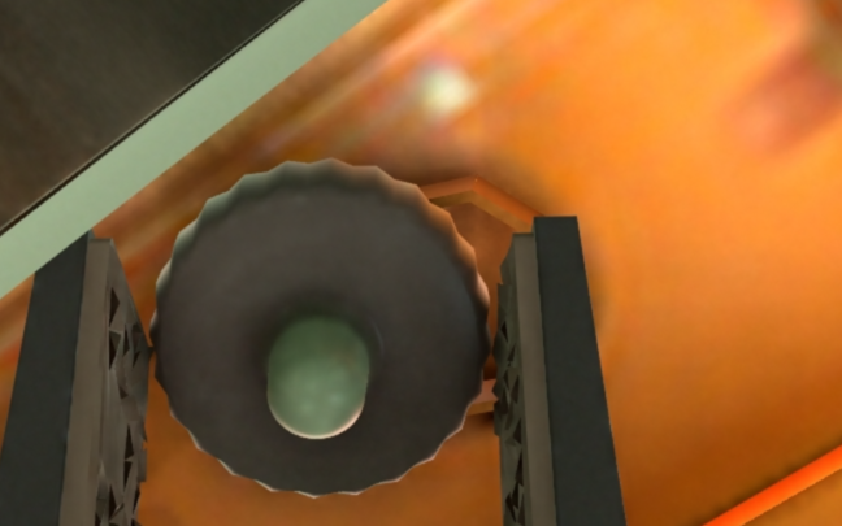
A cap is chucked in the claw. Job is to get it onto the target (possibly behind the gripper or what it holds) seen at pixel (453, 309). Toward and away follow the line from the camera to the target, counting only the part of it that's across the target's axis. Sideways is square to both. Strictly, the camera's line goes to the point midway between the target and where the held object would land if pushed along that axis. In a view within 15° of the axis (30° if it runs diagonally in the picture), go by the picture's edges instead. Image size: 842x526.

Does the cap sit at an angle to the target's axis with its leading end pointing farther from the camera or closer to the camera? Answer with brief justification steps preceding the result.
If it were straight, the cap would be seen about 24° from end-on
It's seen about 19° from end-on
Its rear end leans 24 - 19 = 5° closer to the camera, so its leading end points farther from the camera
=> Farther

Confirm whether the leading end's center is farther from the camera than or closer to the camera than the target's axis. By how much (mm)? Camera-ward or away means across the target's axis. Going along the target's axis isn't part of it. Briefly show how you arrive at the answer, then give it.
Leading end at (324, 316), target at (453, 309)
Gap along the axis ≈ 19.0 mm
Pushed straight on, it lands at (354, 259)
Its miss has a component of 9.4 px closer to the camera
Scale that way ≈ 7.65 px/mm
Offset = 9.4 / 7.65 = 1.2 mm
=> 1.2 mm closer

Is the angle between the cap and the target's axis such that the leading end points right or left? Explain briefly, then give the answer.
Leading end at (324, 316)
20 mm back along its center line: (317, 385)
If it were straight, that would be at (284, 393)
The difference has a component of 28.1 px right
At about 10.49 px/mm, that's 28.1 / 10.49 = 2.7 mm
Its rear end leans asin(2.7 / 20) = 8° that way, so its leading end points left
=> Left

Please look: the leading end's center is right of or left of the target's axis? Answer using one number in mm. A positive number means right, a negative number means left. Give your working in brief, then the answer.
Leading end at (324, 316), target at (453, 309)
Gap along the axis ≈ 19.0 mm
Pushed straight on, it lands at (354, 259)
Its miss has a component of 110.4 px left
Scale that way ≈ 8.24 px/mm
Offset = 110.4 / 8.24 = 13.4 mm
=> -13.4
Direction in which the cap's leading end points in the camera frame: [-0.06, -0.29, 0.95]
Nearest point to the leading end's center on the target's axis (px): (434, 372)
